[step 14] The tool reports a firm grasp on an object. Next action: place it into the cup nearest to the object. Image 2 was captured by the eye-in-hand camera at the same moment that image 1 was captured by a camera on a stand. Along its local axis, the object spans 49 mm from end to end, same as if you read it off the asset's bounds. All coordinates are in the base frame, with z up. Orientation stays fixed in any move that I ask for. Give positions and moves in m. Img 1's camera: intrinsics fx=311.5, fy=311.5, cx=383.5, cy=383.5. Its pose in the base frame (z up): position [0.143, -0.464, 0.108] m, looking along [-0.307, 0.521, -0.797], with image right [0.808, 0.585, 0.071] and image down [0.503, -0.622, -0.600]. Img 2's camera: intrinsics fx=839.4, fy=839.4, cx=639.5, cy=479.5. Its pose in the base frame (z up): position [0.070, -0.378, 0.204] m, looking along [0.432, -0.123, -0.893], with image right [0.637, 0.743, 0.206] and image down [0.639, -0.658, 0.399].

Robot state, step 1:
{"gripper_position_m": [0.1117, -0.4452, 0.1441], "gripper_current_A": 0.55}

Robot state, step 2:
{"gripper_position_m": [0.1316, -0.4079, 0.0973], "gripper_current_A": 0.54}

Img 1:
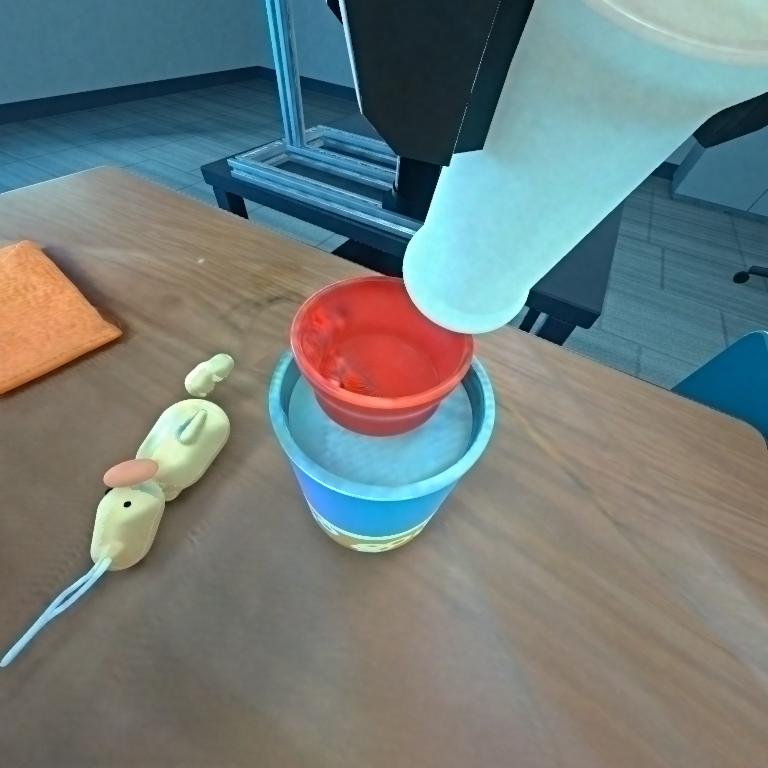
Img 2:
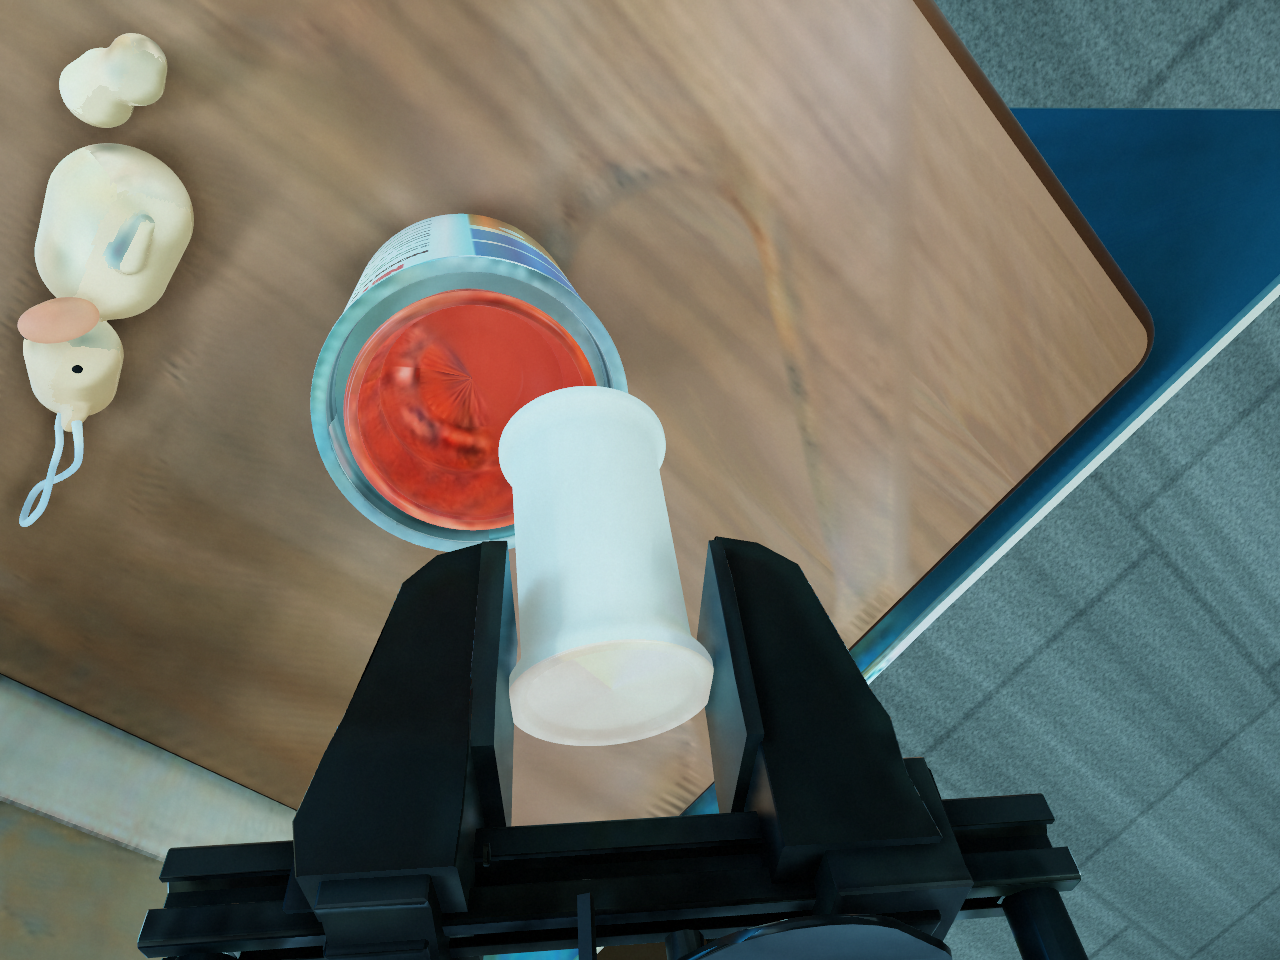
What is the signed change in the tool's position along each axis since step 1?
[0.0199, 0.0373, -0.0468]
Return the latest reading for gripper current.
0.54 A
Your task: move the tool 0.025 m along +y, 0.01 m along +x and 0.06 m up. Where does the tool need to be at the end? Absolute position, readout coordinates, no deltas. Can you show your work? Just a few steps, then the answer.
Now at [0.1316, -0.4079, 0.0973]
Move by [0.0100, 0.0250, 0.0600]
x: 0.1316 + 0.0100 = 0.1416
y: -0.4079 + 0.0250 = -0.3829
z: 0.0973 + 0.0600 = 0.1573
=> [0.1416, -0.3829, 0.1573]
